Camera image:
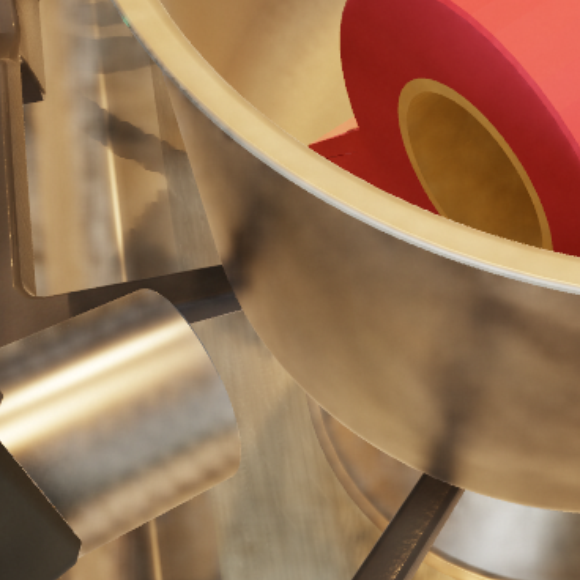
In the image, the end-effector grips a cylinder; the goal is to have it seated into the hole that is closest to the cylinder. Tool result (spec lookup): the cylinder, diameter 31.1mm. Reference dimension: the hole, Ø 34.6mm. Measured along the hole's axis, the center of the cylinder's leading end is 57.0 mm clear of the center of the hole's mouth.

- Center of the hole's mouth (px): (472,185)
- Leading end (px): (185,384)
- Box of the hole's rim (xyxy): [406, 91, 541, 272]
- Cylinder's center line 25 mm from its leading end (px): (26,459)
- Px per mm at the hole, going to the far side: 2.4
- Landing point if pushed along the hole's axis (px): (474,187)
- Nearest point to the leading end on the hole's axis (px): (183,381)

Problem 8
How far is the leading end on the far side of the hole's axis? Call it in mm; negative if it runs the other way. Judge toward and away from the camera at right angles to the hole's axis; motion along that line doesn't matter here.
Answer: 0.0

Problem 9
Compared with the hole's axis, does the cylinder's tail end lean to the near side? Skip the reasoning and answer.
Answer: Yes

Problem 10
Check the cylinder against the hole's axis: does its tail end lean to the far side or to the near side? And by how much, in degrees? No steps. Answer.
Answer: Near side, 11 deg

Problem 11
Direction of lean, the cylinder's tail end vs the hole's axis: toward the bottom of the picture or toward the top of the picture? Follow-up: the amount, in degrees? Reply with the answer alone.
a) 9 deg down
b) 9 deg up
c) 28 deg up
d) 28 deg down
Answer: b

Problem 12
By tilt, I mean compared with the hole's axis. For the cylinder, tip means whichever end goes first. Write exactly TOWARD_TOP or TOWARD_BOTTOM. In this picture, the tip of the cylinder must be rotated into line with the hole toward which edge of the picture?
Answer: TOWARD_TOP
